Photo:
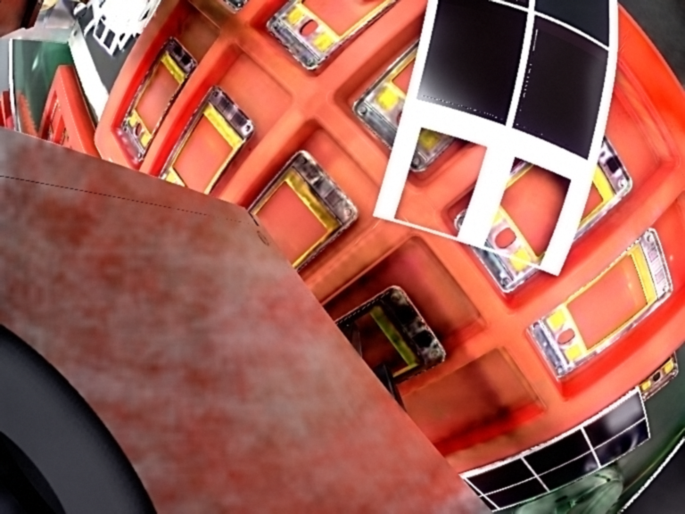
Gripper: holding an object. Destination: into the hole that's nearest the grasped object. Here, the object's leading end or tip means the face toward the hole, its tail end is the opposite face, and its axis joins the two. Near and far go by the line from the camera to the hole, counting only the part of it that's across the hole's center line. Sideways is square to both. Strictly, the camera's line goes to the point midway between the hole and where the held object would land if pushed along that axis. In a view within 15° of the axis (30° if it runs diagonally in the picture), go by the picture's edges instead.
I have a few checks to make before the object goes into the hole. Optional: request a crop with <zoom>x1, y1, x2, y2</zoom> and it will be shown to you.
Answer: <zoom>190, 140, 550, 500</zoom>
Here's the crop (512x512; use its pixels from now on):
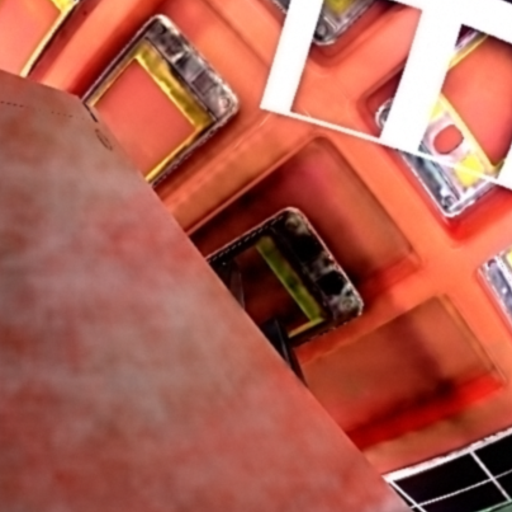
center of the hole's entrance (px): (244, 289)
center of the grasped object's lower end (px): (229, 312)
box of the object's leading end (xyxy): [112, 200, 367, 390]
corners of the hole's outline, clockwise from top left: (102, 297), (319, 125), (428, 265), (192, 391)
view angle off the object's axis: 35 degrees
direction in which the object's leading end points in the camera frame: [0.26, -0.22, 0.94]
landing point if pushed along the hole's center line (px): (233, 304)

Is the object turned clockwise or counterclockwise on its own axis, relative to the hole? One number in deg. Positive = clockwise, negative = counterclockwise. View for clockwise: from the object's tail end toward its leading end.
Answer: 5

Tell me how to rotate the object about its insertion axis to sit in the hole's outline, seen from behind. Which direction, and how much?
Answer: Counterclockwise, 5 degrees

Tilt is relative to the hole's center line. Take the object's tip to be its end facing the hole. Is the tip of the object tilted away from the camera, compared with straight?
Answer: Yes

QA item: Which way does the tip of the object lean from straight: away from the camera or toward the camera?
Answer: The tip leans 5° away from the camera.

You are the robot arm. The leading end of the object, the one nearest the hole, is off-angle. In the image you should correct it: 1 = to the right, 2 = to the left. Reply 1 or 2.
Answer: 1

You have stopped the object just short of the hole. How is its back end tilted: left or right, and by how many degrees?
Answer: Right, 2°

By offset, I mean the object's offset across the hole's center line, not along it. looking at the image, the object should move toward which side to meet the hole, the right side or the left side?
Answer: the right side

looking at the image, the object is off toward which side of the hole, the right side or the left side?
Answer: the left side

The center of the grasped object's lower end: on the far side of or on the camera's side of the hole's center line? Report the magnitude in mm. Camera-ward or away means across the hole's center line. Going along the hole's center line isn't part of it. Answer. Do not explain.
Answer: far side, 9.2 mm

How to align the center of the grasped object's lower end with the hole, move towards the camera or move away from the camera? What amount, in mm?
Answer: towards, 9.2 mm
